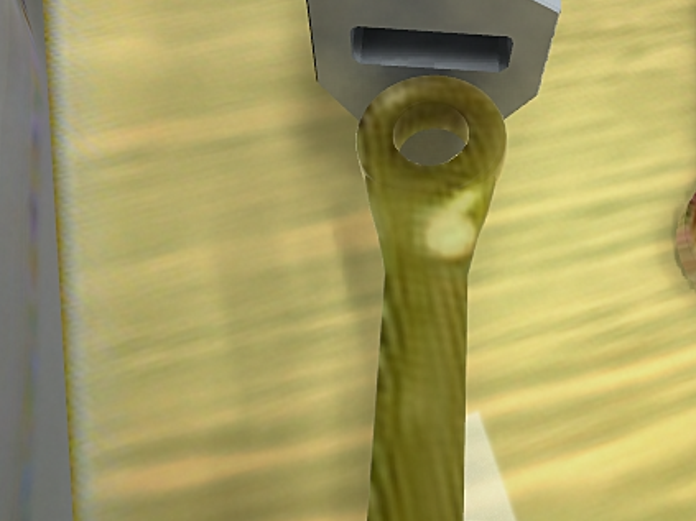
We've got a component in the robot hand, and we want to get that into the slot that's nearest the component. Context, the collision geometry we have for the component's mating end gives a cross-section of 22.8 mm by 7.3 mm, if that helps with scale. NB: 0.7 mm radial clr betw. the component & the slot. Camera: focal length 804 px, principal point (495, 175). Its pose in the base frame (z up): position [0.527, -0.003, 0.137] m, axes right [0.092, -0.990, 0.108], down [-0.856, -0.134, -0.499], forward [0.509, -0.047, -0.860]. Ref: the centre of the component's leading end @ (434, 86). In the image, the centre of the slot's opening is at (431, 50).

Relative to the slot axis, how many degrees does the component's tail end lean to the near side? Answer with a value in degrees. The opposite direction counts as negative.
1
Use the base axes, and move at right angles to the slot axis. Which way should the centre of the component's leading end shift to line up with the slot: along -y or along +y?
+y
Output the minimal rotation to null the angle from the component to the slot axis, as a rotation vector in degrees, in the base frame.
[0, -1, 0]
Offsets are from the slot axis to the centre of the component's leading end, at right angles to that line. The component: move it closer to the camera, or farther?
Closer
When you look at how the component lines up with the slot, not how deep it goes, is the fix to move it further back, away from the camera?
No
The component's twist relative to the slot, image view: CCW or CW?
CCW
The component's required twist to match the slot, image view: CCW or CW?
CW
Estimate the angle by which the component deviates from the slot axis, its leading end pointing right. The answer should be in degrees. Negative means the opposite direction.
0
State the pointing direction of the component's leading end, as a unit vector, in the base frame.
[0.99, 0.10, -0.02]
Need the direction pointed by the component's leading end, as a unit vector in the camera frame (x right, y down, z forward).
[-0.01, -0.86, 0.52]
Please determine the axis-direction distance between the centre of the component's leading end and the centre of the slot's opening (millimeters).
0.5
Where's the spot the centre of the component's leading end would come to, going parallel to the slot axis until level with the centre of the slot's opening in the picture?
(434, 83)
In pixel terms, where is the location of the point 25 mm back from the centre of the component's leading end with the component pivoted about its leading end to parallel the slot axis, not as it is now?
(429, 224)
